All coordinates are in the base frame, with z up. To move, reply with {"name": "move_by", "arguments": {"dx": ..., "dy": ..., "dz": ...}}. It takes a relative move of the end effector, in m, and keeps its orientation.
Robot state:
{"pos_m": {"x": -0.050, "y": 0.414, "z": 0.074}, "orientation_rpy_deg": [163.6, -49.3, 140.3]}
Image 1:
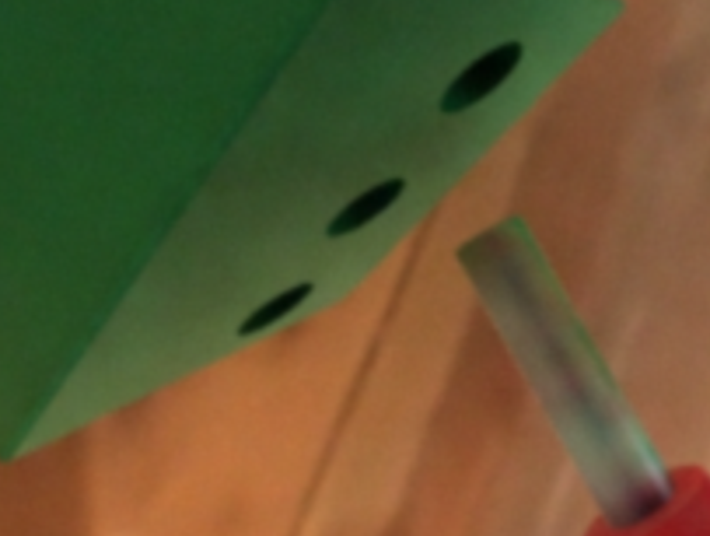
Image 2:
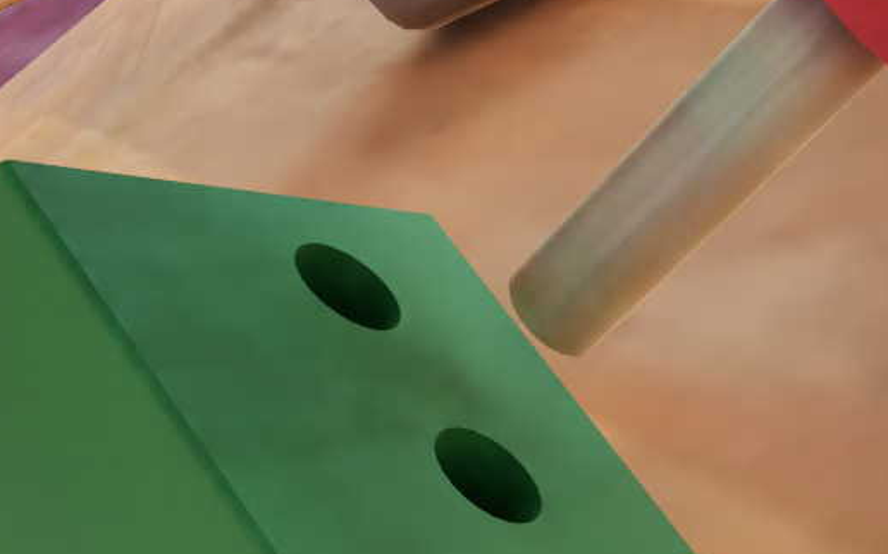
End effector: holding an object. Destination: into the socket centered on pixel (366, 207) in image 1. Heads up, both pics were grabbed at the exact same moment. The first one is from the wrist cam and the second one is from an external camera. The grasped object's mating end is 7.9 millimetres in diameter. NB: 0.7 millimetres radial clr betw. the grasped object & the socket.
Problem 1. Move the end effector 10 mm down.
{"name": "move_by", "arguments": {"dx": 0.000, "dy": 0.000, "dz": -0.010}}
